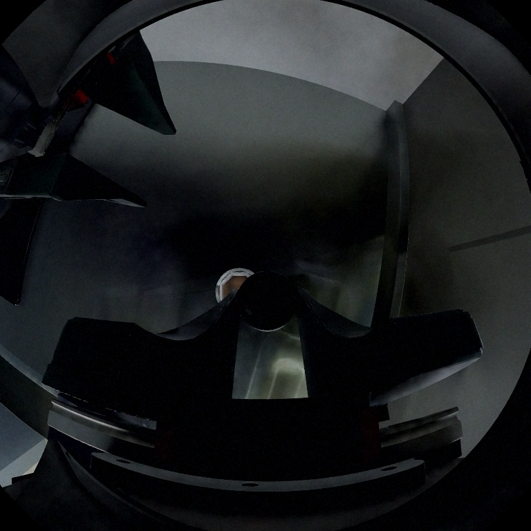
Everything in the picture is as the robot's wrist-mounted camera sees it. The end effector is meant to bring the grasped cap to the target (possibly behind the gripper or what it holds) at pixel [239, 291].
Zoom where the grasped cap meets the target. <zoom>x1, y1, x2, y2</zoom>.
<zoom>200, 230, 330, 360</zoom>
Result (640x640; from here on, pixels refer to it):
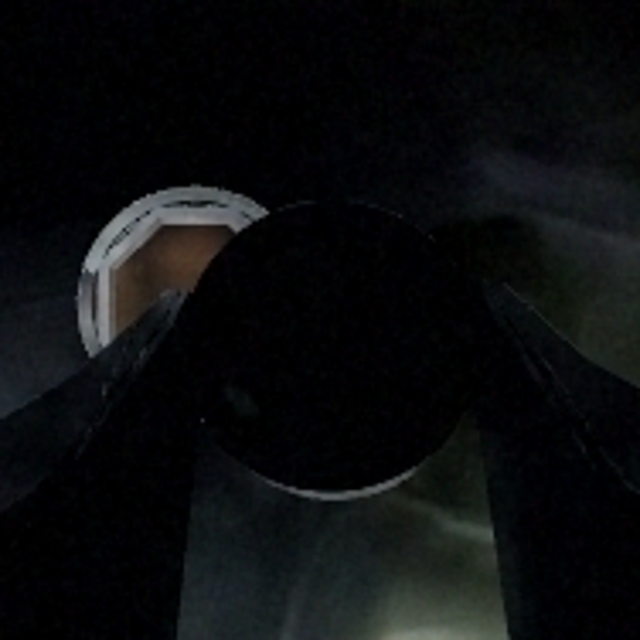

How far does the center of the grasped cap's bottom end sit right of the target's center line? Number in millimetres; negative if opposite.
19

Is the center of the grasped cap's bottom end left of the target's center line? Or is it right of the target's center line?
Right

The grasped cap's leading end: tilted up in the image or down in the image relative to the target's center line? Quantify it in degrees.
Down, 11.1 degrees

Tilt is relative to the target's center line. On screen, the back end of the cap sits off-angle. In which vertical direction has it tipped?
Up
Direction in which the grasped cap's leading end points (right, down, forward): [0.04, 0.31, 0.95]
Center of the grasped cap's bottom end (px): (334,364)
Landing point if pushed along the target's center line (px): (318,358)
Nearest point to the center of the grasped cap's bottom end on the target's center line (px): (196,301)
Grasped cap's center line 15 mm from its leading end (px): (331,346)
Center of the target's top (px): (195,302)

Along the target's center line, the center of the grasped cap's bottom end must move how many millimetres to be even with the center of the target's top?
Can't tell exactly when looking along the axis: probably 8 to 27 mm. A look from the side would settle it.

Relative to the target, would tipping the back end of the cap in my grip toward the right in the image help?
Yes

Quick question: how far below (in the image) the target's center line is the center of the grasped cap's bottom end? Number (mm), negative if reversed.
8

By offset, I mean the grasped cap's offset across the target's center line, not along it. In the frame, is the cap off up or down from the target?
down
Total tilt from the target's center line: 14.1 degrees
